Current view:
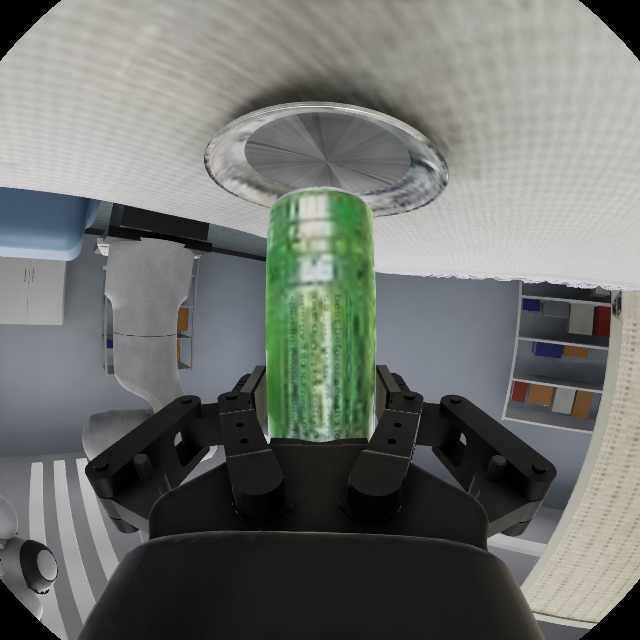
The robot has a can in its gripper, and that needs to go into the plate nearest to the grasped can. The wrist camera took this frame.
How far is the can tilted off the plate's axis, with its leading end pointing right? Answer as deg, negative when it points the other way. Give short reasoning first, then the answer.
Leading end at [320, 206]
50 mm back along its center line: [320, 294]
If it were straight, that would be at [312, 295]
The difference has a component of 8.0 px right
At about 1.89 px/mm, that's 8.0 / 1.89 = 4.2 mm
Its tail end leans asin(4.2 / 50) = 5° that way, so its leading end points left
=> -5
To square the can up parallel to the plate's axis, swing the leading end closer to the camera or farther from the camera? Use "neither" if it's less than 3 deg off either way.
closer
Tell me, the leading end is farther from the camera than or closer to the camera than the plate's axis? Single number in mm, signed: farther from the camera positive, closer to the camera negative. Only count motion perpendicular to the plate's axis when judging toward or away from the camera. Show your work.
Leading end at [320, 206], plate at [325, 181]
Gap along the axis ≈ 15.3 mm
Pushed straight in, it lands at [322, 182]
Its miss has a component of 0.8 px farther from the camera
Scale that way ≈ 0.72 px/mm
Offset = 0.8 / 0.72 = 1.1 mm
=> 1.1
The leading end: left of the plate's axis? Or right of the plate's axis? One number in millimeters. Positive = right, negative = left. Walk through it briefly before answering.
Leading end at [320, 206], plate at [325, 181]
Gap along the axis ≈ 15.3 mm
Pushed straight in, it lands at [322, 182]
Its miss has a component of 2.6 px left
Scale that way ≈ 1.77 px/mm
Offset = 2.6 / 1.77 = 1.5 mm
=> -1.5
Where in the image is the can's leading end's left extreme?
[274, 207]
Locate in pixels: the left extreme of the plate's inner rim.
[214, 178]
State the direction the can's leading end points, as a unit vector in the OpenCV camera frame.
[-0.01, -1.00, 0.03]
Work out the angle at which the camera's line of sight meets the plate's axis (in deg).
65 deg
